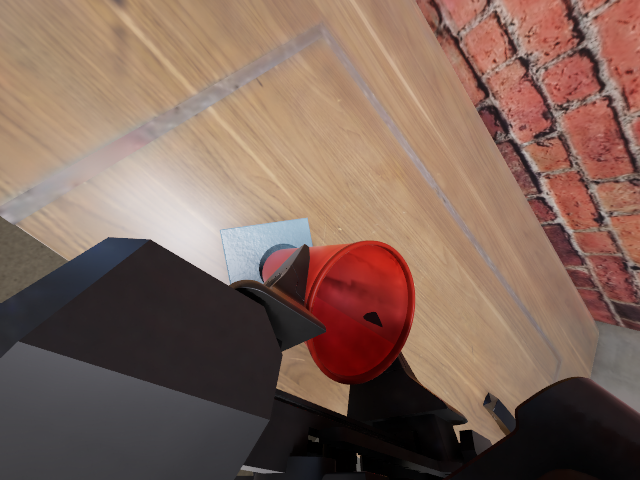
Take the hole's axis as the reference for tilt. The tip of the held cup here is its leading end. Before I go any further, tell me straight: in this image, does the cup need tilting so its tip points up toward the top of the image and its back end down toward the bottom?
No

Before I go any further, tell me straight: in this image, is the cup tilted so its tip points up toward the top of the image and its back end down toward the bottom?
Yes

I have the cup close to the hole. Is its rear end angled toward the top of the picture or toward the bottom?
Bottom

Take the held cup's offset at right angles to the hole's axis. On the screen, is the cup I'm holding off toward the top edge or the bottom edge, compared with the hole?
bottom

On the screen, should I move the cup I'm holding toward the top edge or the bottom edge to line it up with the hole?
top

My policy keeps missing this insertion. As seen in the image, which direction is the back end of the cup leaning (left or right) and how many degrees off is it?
Right, 6 degrees

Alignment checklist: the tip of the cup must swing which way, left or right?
right

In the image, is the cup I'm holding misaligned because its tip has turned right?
No
